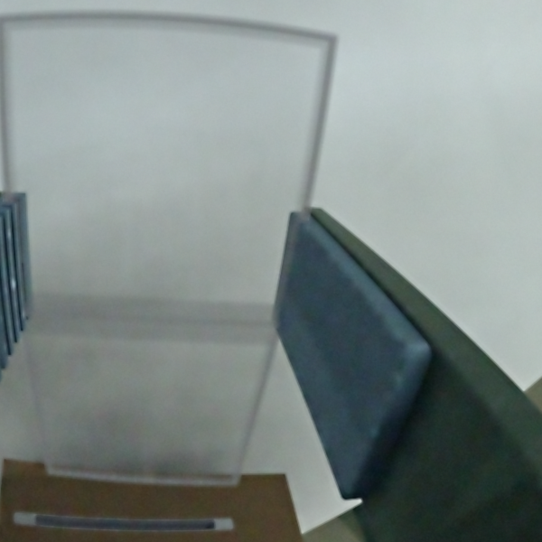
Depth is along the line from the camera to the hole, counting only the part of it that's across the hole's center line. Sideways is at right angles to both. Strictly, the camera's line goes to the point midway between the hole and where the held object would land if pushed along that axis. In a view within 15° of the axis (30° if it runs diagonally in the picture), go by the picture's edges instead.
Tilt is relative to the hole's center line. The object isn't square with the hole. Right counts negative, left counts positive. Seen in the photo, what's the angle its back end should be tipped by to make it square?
-15°

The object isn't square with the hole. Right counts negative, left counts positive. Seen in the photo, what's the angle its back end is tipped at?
15°

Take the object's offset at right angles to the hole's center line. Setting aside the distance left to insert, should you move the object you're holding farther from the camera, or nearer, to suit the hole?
Nearer

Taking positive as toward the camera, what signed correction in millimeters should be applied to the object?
+7.1 mm

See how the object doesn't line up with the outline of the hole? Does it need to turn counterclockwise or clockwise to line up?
counterclockwise
